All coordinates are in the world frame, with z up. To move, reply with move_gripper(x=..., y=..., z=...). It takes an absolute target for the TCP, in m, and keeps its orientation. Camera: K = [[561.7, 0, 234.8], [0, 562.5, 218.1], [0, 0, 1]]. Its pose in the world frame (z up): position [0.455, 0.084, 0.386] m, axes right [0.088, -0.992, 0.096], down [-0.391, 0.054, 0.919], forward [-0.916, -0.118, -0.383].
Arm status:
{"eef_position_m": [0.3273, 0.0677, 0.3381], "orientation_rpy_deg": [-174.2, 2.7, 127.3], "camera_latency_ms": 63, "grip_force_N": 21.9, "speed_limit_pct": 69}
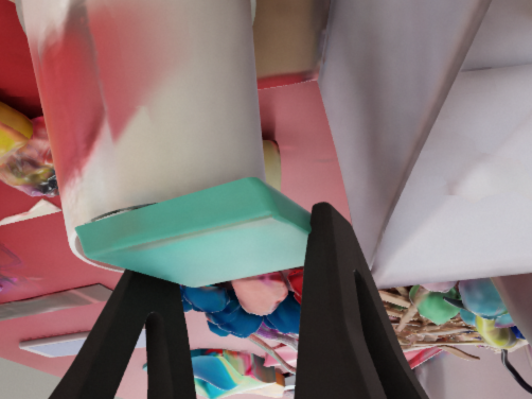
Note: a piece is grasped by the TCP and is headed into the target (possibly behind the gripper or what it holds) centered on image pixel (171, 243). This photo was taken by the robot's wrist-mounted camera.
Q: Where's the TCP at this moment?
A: [0.3273, 0.0677, 0.3381]
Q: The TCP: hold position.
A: move_gripper(x=0.3273, y=0.0677, z=0.3381)
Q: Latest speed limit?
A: 69%
